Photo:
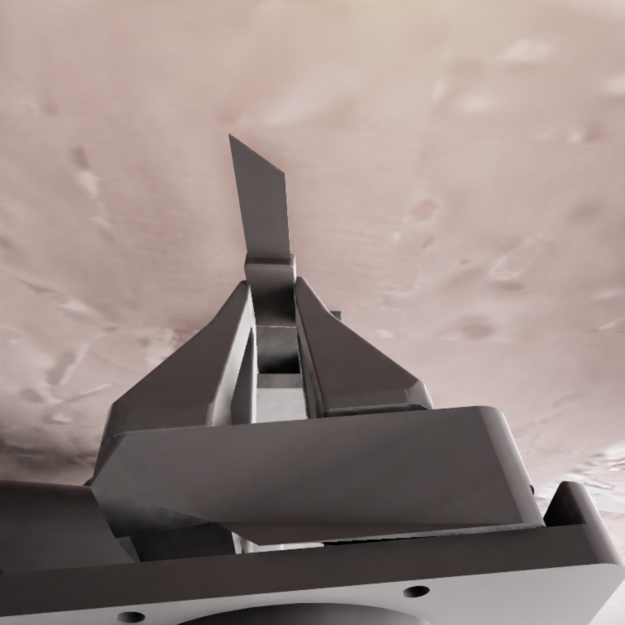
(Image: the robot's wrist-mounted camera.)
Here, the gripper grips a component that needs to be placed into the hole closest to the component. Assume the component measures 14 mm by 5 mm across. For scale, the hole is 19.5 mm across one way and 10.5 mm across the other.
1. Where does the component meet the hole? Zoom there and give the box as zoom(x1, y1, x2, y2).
zoom(160, 150, 400, 390)
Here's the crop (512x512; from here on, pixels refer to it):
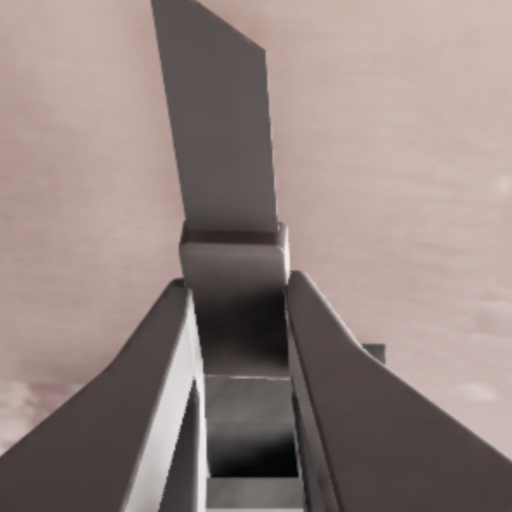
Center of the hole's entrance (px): (258, 449)
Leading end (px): (247, 366)
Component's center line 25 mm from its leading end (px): (235, 256)
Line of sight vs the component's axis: 36 degrees
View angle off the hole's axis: 32 degrees
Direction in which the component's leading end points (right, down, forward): [0.02, 0.60, 0.80]
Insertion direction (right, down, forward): [0.02, 0.60, 0.80]
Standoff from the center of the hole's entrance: 18.5 mm
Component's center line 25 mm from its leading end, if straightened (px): (235, 257)

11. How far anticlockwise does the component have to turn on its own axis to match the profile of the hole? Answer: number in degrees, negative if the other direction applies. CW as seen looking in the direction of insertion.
2

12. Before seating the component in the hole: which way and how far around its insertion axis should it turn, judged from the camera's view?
counterclockwise 2°

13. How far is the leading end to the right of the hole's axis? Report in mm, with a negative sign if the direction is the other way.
-0.2

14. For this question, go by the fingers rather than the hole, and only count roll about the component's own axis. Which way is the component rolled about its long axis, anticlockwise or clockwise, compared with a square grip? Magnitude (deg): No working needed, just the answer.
8 degrees clockwise

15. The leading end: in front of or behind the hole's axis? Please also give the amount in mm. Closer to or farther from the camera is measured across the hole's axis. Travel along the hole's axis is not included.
3.2 mm behind
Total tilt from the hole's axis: 0 degrees
